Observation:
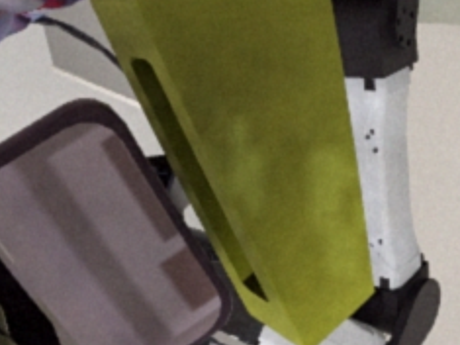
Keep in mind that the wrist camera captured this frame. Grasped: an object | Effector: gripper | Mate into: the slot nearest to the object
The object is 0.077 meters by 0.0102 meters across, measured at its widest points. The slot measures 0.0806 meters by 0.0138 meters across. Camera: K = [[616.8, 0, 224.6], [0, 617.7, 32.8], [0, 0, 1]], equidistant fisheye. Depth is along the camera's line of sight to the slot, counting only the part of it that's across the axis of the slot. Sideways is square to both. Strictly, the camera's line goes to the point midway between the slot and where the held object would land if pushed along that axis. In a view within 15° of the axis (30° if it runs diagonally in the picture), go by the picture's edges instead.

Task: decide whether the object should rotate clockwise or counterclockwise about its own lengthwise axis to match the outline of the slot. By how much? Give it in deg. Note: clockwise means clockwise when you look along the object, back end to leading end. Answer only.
2° clockwise

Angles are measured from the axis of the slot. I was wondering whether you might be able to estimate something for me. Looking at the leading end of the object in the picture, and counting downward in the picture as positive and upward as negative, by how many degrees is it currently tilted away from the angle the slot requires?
+2°

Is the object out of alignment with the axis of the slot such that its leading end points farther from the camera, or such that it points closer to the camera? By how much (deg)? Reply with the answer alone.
10° closer

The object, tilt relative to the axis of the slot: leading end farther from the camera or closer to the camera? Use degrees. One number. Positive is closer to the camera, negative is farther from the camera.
10

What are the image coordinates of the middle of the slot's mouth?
(203, 191)

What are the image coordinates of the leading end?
(176, 209)

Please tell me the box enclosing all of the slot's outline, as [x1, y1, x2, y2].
[126, 55, 270, 304]

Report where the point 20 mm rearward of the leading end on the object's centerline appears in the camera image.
(111, 251)

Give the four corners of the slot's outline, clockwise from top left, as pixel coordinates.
(126, 55), (149, 60), (270, 304), (243, 287)

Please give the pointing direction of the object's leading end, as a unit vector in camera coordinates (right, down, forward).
[0.82, -0.50, 0.29]

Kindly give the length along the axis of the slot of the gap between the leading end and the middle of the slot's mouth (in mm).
8.7

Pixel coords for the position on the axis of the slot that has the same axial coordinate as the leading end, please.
(177, 210)

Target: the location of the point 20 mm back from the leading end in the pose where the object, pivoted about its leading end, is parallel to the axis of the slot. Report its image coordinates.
(113, 253)

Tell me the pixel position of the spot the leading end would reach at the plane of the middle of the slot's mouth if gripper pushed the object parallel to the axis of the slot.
(202, 190)

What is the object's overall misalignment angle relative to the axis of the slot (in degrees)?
10
